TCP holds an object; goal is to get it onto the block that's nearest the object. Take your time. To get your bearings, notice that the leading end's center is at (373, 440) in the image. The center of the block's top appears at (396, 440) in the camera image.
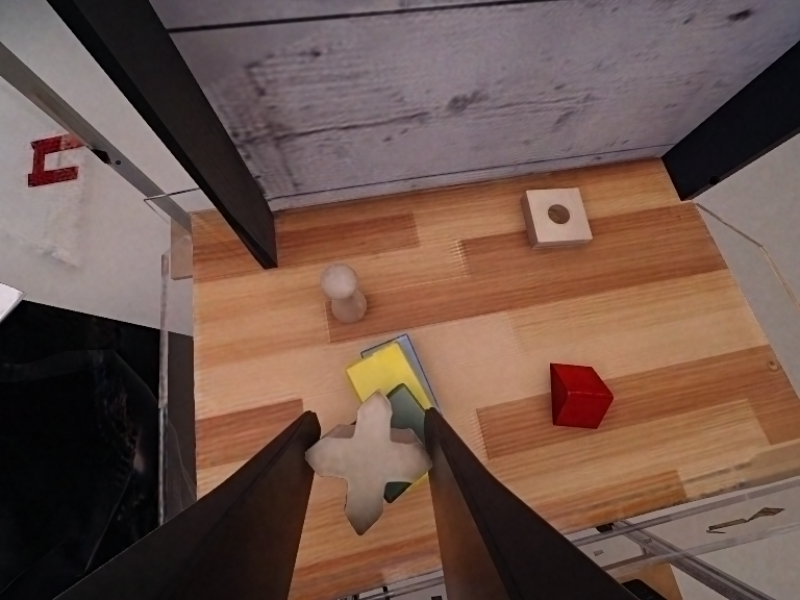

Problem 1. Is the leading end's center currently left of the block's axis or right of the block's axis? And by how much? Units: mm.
left, 8 mm
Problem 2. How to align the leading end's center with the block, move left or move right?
right
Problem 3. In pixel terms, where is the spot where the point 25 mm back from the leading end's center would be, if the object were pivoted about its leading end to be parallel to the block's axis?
(369, 456)
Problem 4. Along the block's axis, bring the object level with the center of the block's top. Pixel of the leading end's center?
(373, 437)
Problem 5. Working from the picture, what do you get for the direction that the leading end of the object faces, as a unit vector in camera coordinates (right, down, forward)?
[-0.04, 0.25, 0.97]
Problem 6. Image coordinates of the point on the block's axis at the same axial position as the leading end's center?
(397, 444)
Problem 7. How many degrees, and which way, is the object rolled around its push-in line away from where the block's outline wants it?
2° counterclockwise.
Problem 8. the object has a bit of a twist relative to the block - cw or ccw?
ccw
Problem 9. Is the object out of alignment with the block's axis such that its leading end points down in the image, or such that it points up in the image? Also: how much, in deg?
up, 2°
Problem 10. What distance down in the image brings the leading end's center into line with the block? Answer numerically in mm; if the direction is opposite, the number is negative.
1
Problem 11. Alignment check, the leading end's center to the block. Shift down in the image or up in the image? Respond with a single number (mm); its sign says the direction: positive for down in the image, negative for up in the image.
1
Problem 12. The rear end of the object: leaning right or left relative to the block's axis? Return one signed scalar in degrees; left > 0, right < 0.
1
